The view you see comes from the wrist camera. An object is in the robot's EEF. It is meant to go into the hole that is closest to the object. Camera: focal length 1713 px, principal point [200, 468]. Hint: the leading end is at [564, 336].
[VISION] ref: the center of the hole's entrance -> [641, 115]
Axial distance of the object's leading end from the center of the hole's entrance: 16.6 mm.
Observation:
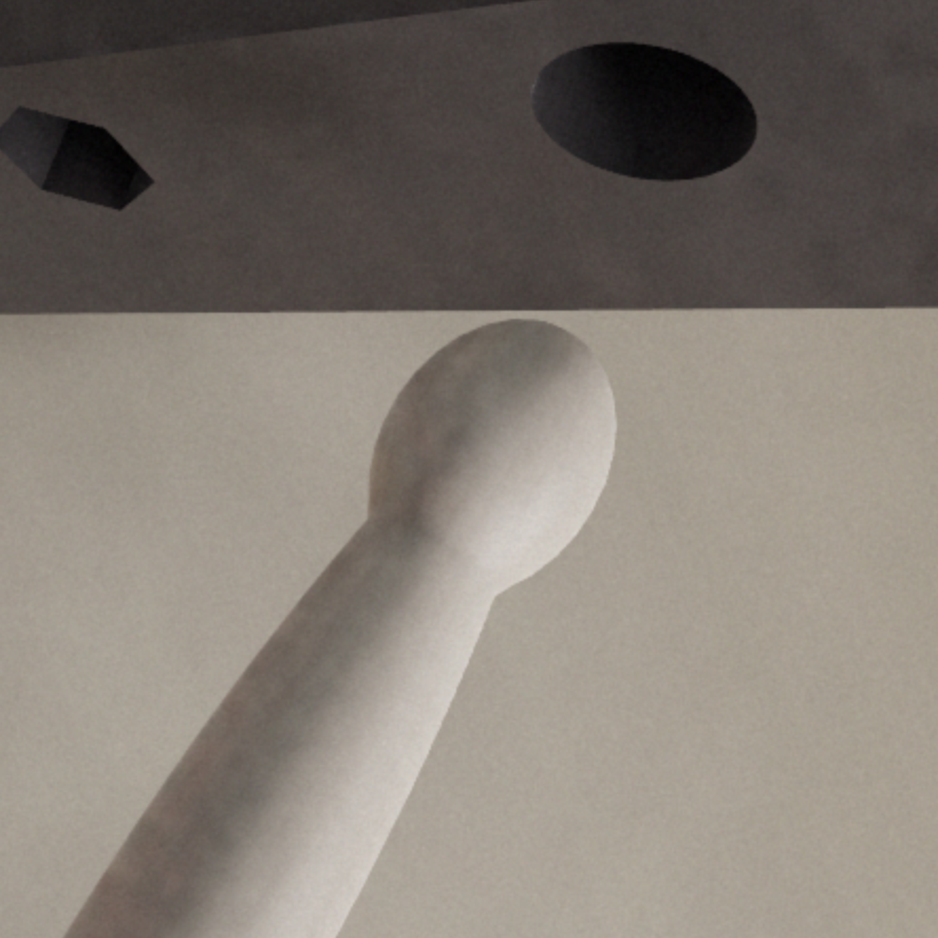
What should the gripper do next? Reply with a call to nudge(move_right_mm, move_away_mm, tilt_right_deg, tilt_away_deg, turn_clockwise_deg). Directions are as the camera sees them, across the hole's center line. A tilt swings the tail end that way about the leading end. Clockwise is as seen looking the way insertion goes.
nudge(1.0, -2.5, 14, -4, 0)
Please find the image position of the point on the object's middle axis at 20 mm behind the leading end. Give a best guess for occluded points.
[412, 586]
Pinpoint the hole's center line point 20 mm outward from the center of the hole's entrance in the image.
[571, 368]
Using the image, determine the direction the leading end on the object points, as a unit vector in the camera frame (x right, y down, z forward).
[0.53, -0.82, 0.22]
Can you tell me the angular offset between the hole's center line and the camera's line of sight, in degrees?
55.0
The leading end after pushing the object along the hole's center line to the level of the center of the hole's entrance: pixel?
[621, 132]
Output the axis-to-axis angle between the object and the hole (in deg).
15.0
